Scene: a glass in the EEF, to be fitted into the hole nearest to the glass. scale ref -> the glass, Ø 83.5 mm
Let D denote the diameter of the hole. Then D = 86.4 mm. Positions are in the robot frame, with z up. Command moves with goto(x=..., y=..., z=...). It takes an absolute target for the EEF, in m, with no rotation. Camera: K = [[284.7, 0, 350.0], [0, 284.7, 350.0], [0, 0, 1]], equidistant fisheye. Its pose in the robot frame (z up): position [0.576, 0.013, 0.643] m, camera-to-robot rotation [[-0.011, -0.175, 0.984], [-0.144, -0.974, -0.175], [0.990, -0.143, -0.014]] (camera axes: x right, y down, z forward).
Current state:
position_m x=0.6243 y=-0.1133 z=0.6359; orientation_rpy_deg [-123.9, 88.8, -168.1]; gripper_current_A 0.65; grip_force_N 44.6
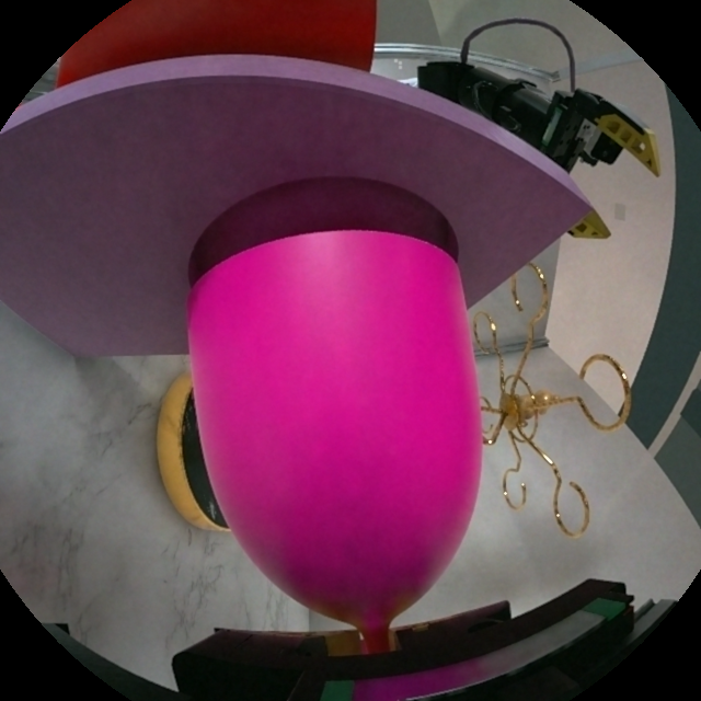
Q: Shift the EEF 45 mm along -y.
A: goto(x=0.6243, y=-0.1583, z=0.6359)
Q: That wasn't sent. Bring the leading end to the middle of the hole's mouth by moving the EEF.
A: goto(x=0.6271, y=-0.1072, z=0.6369)
